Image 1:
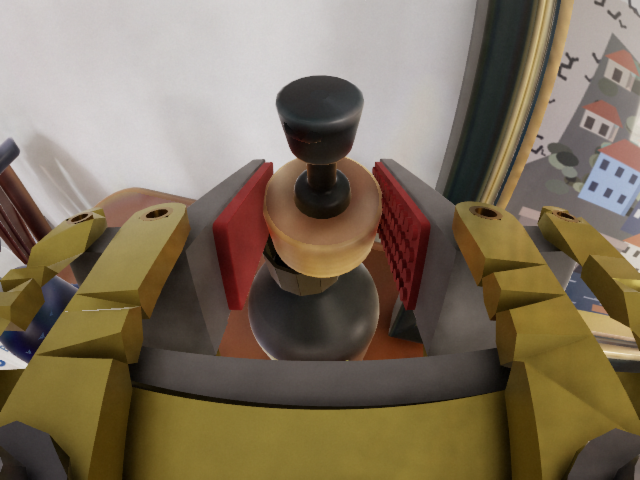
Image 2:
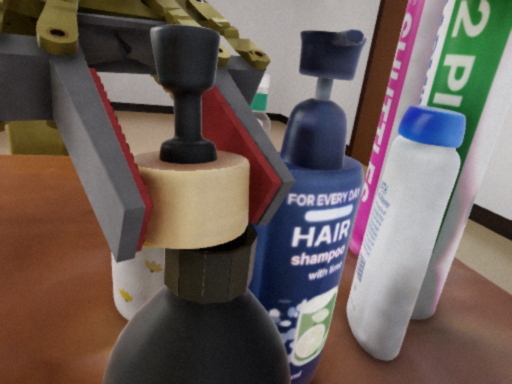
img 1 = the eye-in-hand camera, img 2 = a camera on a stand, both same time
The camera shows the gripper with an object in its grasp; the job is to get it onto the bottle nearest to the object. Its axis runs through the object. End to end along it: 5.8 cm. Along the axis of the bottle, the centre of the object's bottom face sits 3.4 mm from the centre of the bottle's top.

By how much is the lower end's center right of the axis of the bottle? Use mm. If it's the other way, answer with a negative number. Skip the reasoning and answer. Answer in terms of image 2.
-7.1
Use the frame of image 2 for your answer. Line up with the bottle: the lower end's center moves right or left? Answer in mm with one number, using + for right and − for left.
7.1
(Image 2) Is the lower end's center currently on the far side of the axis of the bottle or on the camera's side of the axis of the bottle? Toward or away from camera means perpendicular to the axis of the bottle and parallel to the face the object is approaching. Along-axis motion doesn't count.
camera's side
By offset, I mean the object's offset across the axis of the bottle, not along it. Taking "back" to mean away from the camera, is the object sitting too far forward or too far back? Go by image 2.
too far forward
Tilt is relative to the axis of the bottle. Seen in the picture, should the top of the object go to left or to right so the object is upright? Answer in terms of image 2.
right
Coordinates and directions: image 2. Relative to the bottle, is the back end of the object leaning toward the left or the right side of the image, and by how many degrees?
Toward the left side, 4 degrees
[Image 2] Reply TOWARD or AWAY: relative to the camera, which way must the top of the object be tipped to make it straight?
TOWARD
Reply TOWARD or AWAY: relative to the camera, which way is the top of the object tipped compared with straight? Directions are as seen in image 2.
AWAY
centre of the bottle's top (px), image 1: (301, 237)
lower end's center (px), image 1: (323, 231)
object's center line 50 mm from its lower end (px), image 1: (320, 122)
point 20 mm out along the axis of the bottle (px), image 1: (296, 201)
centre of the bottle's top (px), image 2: (211, 229)
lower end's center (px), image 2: (190, 225)
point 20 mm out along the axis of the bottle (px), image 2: (216, 174)
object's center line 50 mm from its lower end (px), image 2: (186, 61)
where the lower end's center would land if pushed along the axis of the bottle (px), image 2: (190, 234)
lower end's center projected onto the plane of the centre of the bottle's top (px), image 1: (323, 236)
